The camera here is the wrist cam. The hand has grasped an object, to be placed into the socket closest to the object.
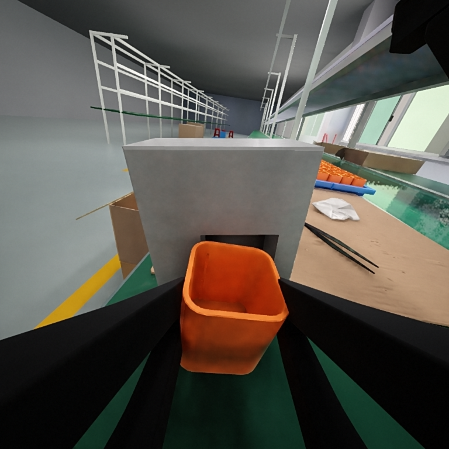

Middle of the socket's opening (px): (237, 267)
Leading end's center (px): (224, 274)
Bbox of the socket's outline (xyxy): [200, 234, 279, 293]
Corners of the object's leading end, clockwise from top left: (201, 239), (262, 248), (242, 301), (192, 296)
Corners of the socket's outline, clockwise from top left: (200, 235), (279, 234), (267, 293), (204, 293)
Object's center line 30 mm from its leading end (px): (226, 344)
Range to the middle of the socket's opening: 8.6 cm
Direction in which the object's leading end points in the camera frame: [-0.02, -0.49, 0.87]
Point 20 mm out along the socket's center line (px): (242, 305)
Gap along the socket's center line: 2.3 mm
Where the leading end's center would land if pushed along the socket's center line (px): (224, 270)
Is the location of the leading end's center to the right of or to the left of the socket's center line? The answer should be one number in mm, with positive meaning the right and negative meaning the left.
-6.4
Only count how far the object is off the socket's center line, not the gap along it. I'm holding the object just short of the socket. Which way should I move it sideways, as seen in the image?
Right.
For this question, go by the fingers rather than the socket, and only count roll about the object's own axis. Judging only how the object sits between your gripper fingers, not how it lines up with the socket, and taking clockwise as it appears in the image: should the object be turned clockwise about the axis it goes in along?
No
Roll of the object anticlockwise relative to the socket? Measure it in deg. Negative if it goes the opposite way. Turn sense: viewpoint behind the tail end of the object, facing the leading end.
-11
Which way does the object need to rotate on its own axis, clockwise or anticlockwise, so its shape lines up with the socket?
Anticlockwise
